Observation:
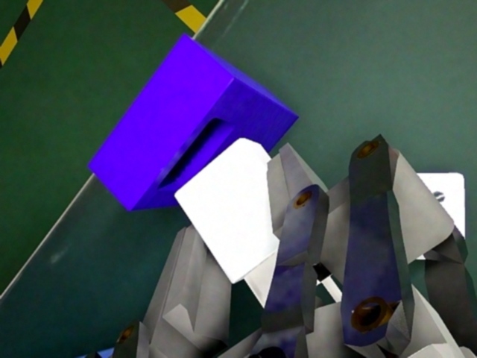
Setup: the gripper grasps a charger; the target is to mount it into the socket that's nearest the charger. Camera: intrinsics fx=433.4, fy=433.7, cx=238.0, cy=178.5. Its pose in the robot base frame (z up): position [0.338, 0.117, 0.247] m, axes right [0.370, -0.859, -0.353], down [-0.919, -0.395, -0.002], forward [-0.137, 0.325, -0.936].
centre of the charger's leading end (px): [217, 168]
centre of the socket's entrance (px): [197, 156]
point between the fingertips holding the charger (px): [248, 209]
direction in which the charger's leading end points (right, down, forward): [-0.56, -0.79, 0.25]
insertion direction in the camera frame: [-0.69, -0.67, 0.26]
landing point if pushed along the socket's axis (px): [202, 154]
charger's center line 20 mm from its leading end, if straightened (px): [251, 201]
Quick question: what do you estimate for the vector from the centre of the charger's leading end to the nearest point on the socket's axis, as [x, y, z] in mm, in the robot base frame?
[-1.5, 0.5, 3.1]
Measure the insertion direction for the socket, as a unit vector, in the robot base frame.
[0.32, 0.95, 0.00]
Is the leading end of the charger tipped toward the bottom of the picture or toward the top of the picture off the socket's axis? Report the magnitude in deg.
10.1 degrees up
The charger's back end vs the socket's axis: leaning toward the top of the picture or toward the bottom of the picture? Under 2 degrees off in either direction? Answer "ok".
down
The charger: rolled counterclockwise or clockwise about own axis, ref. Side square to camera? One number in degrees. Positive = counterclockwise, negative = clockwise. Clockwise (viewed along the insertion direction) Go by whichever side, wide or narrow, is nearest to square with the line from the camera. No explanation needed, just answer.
+16.9
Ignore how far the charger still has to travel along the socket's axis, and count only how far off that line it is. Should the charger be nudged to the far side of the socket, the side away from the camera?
No
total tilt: 10.2 degrees
